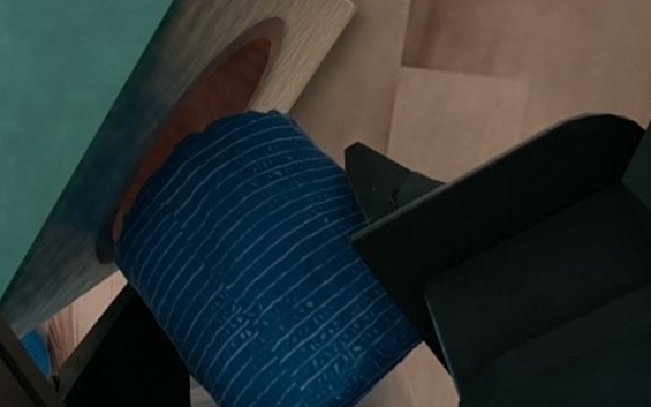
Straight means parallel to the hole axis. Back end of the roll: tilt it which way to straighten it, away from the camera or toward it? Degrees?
Away from the camera, 15.1°
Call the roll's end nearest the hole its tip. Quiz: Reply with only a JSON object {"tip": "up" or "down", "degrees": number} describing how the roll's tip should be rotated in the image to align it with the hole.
{"tip": "down", "degrees": 13.6}
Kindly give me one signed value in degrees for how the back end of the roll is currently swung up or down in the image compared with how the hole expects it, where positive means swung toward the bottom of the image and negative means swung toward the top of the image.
+13.6°
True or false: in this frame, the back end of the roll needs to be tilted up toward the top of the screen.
True
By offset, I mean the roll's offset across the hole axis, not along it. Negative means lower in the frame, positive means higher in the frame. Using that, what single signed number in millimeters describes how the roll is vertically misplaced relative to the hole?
-6.0 mm
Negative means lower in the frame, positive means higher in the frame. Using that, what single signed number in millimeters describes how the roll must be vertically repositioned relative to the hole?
+6.0 mm
